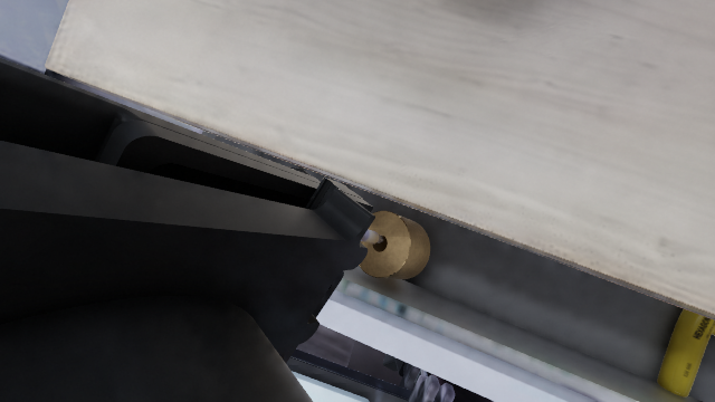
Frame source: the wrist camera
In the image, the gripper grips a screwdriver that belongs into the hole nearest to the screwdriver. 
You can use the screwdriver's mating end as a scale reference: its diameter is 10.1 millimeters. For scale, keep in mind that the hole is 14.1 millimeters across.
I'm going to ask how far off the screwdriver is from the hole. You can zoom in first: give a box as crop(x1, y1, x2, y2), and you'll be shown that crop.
crop(320, 160, 440, 280)
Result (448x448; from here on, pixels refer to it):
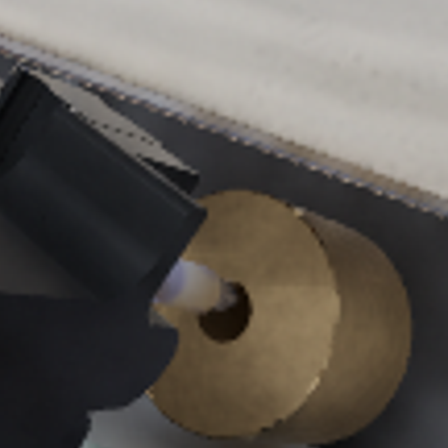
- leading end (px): [234, 298]
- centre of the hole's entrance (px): [224, 310]
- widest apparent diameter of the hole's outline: 64 px
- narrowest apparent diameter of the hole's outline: 54 px
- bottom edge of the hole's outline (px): [216, 342]
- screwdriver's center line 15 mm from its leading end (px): [197, 288]
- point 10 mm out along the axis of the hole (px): [199, 304]
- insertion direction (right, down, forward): [0.59, 0.24, 0.77]
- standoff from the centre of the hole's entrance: 0.4 mm
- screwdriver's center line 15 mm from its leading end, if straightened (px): [197, 288]
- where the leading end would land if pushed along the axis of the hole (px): [235, 298]

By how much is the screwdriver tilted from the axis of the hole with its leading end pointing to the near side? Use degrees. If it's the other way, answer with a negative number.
0

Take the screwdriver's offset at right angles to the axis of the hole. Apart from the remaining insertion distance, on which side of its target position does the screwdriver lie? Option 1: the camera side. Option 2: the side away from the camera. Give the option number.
1

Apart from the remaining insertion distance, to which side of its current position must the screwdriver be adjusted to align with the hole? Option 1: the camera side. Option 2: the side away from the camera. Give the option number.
2
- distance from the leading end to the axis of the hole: 3.8 mm
